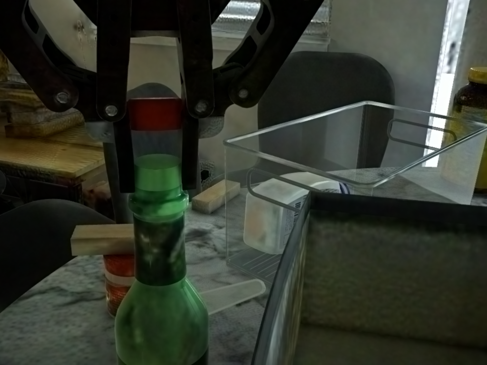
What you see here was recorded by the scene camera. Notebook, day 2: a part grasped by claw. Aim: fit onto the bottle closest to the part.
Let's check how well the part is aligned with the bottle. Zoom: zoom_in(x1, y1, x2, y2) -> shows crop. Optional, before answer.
zoom_in(80, 60, 190, 170)
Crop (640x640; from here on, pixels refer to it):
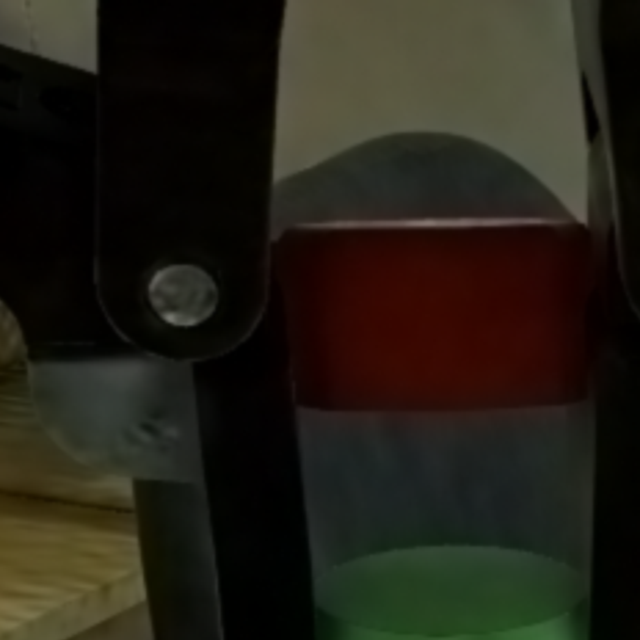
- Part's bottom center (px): [442, 399]
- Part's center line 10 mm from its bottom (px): [437, 269]
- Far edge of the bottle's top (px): [448, 544]

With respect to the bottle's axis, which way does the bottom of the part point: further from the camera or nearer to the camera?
Nearer
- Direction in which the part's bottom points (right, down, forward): [0.01, 0.98, 0.18]
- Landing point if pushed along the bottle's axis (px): [448, 588]
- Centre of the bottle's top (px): [449, 587]
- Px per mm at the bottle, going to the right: 12.8
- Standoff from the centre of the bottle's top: 15 mm
